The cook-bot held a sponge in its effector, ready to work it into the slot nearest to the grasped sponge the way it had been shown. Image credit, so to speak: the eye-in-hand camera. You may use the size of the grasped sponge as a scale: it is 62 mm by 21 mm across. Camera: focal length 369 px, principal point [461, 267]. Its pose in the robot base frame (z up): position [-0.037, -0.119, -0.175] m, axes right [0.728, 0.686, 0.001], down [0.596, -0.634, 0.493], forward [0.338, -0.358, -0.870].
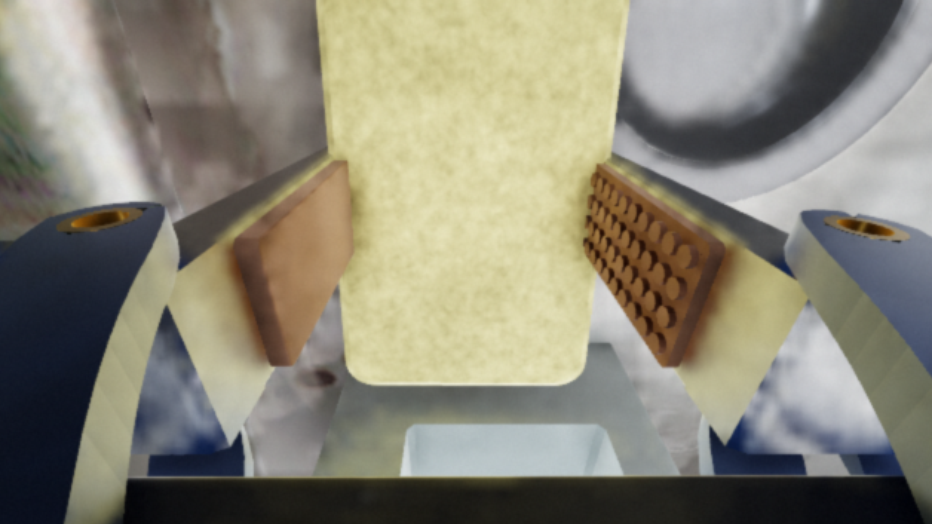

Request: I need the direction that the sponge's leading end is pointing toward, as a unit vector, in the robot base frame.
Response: [0.66, -0.72, 0.23]

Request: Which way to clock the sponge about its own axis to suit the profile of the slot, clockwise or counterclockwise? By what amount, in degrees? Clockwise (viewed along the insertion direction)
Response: Clockwise, 1°

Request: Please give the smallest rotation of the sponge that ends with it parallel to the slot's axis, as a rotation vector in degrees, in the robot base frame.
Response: [10, 9, 1]

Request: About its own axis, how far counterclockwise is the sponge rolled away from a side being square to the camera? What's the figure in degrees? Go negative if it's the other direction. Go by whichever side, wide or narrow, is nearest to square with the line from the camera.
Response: 2

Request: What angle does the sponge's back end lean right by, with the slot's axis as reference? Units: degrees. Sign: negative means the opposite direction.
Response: -1

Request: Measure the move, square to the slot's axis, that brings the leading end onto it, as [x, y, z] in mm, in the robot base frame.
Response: [10.0, 9.3, 9.5]

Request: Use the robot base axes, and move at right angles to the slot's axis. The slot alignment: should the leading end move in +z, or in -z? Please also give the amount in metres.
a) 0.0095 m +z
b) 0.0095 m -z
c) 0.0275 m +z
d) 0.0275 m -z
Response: a

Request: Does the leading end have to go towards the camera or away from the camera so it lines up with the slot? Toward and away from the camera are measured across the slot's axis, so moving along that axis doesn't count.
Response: Towards

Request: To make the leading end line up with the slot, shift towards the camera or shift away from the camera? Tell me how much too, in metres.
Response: Towards, 0.0078 m

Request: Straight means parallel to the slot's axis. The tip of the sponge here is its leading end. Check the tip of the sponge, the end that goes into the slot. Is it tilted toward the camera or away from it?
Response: Toward the camera
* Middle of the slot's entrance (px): [510, 457]
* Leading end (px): [465, 367]
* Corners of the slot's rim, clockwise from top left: [407, 424], [603, 424], [632, 497], [397, 497]
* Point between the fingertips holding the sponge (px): [467, 187]
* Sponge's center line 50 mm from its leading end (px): [468, 189]
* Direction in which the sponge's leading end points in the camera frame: [-0.01, 0.96, 0.28]
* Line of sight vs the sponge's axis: 59°
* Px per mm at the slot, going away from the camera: 3.1
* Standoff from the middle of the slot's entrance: 0.0271 m
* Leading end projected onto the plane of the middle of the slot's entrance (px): [464, 429]
